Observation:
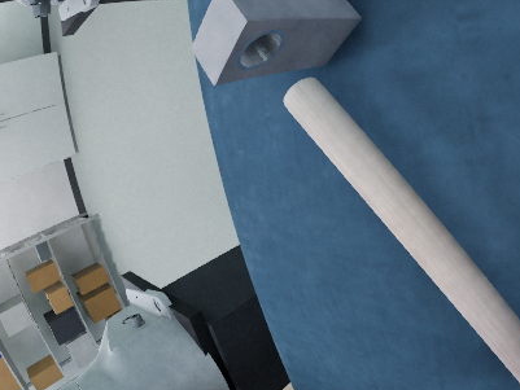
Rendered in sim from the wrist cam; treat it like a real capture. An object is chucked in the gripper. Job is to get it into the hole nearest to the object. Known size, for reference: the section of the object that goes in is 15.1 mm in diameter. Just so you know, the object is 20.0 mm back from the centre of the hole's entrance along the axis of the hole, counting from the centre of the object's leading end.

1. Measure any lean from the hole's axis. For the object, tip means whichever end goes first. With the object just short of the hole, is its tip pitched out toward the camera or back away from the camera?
Out toward the camera

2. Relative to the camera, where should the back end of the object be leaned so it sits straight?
Toward the camera

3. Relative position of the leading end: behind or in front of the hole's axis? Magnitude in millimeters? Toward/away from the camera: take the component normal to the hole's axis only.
behind, 3 mm

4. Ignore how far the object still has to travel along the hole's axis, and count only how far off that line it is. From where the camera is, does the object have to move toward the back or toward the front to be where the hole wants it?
front

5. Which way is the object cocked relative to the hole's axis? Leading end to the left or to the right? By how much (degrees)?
left, 3 degrees
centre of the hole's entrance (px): [261, 50]
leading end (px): [297, 88]
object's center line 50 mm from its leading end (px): [387, 198]
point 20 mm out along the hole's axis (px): [289, 90]
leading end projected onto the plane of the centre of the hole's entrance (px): [269, 49]
